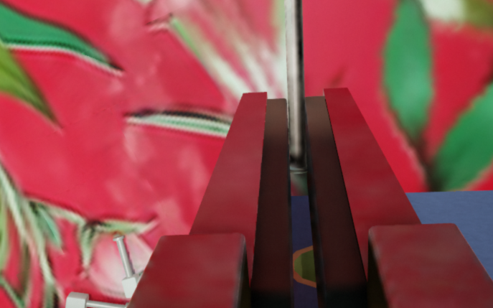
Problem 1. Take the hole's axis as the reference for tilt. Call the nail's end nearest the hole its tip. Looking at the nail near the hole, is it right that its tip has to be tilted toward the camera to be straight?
No

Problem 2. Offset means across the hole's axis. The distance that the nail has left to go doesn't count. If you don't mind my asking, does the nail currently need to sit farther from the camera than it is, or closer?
farther

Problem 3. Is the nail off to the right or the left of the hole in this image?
The left

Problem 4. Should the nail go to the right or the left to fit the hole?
It should go to the right.

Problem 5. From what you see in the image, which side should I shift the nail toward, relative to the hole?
The right
